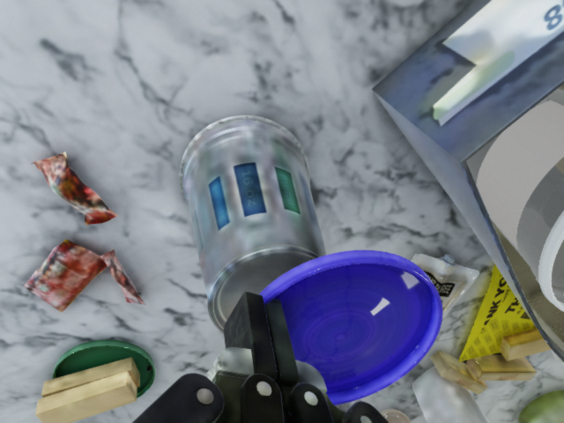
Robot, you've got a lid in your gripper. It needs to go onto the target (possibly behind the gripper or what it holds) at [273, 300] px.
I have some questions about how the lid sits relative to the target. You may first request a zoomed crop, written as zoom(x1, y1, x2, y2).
zoom(110, 83, 450, 423)
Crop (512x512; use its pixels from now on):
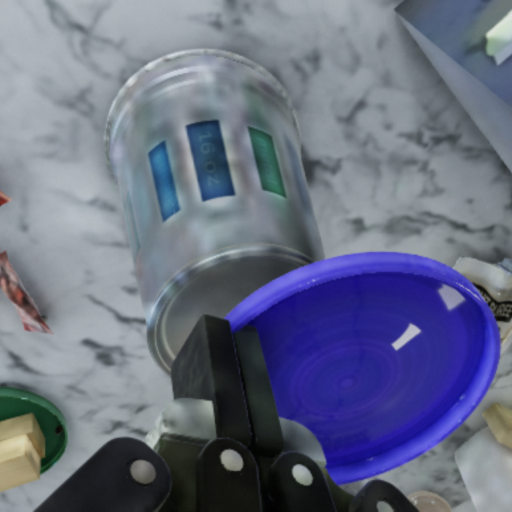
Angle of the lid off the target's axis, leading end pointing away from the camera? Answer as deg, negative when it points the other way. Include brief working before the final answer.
If it were straight, the lid would be seen about 51° from end-on
It's seen about 51° from end-on
Its tail end leans 51 - 51 = 0°
Answer: 0
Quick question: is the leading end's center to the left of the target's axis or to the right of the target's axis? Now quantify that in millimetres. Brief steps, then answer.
Leading end at (343, 372), target at (245, 327)
Gap along the axis ≈ 37.5 mm
Pushed straight on, it lands at (309, 287)
Its miss has a component of 72.6 px to the right
Scale that way ≈ 2.99 px/mm
Offset = 72.6 / 2.99 = 24.3 mm
Answer: right, 24.3 mm
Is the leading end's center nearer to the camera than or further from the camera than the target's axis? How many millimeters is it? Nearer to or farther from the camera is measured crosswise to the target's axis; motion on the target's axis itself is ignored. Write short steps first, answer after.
Leading end at (343, 372), target at (245, 327)
Gap along the axis ≈ 37.5 mm
Pushed straight on, it lands at (309, 287)
Its miss has a component of 19.0 px nearer to the camera
Scale that way ≈ 2.17 px/mm
Offset = 19.0 / 2.17 = 8.8 mm
Answer: nearer, 8.8 mm
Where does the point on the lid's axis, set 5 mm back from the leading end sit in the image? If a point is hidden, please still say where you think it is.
(348, 386)
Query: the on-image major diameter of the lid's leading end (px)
312 px
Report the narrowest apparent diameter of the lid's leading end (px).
204 px
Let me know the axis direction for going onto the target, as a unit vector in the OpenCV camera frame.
[-0.20, -0.53, 0.82]
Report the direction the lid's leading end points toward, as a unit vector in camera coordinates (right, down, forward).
[-0.18, -0.54, 0.82]
